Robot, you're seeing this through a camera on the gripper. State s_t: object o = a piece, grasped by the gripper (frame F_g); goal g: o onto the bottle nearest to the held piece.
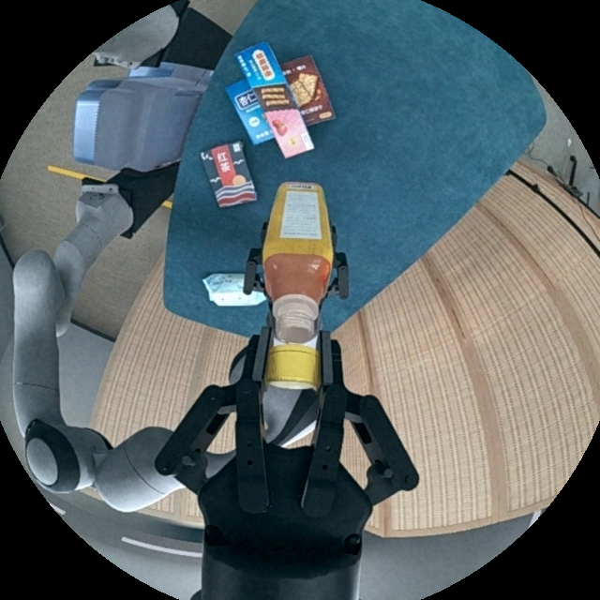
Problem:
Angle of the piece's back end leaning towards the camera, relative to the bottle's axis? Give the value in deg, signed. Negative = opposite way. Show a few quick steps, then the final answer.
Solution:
Leading end at (294,352)
20 mm back along its center line: (292,383)
If it were straight, that would be at (293,382)
The difference has a component of 1.4 px farther from the camera
At about 0.52 px/mm, that's 1.4 / 0.52 = 2.7 mm
Its back end leans asin(2.7 / 20) = 8° that way, so its leading end points closer to the camera
=> -8
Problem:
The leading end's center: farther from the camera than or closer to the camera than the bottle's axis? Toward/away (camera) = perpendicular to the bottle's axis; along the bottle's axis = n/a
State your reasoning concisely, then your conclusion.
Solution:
Leading end at (294,352), bottle at (294,335)
Gap along the axis ≈ 13.7 mm
Pushed straight on, it lands at (294,333)
Its miss has a component of 1.9 px closer to the camera
Scale that way ≈ 0.76 px/mm
Offset = 1.9 / 0.76 = 2.5 mm
=> closer
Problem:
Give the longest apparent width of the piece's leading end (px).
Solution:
49 px
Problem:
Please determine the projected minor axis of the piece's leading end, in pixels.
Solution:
16 px
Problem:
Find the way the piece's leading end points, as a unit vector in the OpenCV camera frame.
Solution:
[0.05, -0.85, 0.53]
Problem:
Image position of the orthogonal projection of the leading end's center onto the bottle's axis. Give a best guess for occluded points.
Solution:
(294,353)
